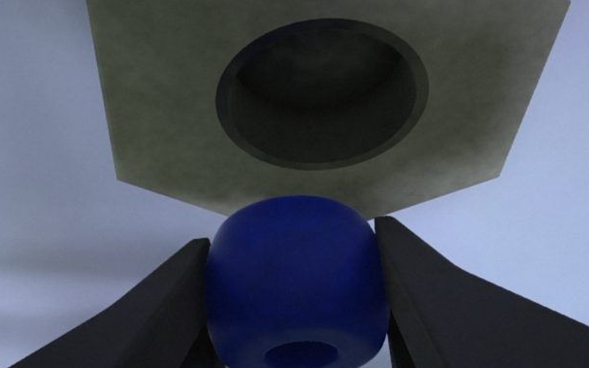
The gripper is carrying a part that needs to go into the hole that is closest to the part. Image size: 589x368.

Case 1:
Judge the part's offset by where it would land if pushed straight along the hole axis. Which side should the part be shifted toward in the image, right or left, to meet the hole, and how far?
Right, 6.7 mm
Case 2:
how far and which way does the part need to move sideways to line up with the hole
6.7 mm right
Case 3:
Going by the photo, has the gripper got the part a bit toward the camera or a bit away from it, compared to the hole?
A bit away from the camera, 12.5 mm.
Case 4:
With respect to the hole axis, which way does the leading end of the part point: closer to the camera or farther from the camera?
closer
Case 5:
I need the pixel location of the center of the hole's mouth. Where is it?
(322, 102)
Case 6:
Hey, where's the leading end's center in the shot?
(292, 231)
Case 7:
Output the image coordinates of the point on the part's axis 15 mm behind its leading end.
(298, 317)
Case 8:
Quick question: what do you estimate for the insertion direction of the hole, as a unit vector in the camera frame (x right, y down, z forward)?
[-0.07, -0.80, 0.59]
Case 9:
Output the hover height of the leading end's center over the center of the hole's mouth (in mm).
15.7
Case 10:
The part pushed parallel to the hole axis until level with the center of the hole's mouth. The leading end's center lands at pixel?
(286, 157)
